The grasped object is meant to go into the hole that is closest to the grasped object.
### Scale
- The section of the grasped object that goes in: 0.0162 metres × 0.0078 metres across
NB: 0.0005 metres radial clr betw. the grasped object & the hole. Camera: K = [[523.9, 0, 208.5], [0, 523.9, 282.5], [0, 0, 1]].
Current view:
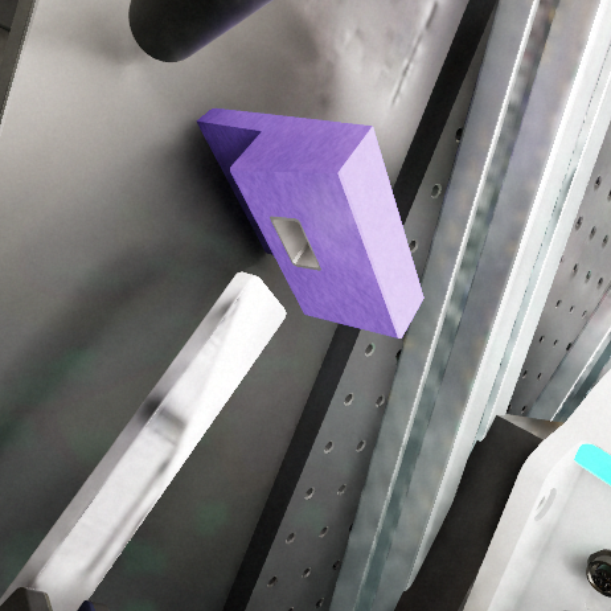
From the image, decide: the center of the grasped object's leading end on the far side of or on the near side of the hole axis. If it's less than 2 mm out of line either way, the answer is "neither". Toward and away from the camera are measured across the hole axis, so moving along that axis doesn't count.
neither

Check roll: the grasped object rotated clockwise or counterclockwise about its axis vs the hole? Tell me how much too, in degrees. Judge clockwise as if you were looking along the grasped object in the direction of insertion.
8° counterclockwise

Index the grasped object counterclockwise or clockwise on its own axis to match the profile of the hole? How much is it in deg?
8° clockwise

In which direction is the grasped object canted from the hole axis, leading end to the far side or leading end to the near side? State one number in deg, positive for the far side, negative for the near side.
-12

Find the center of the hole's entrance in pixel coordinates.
[295, 244]

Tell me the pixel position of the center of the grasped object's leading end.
[265, 289]

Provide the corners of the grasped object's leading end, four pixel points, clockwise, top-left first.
[238, 268], [257, 273], [290, 309], [272, 302]

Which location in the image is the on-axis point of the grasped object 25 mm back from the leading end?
[208, 368]

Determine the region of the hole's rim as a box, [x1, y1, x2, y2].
[271, 218, 319, 268]

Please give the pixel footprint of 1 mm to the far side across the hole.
2.0

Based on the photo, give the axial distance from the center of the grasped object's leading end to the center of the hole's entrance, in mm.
16.4

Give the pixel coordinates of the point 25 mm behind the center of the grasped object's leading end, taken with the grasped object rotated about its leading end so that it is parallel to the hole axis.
[209, 364]

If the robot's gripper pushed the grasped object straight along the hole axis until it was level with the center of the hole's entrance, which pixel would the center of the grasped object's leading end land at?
[297, 245]

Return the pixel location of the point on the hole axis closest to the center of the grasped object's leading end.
[263, 287]
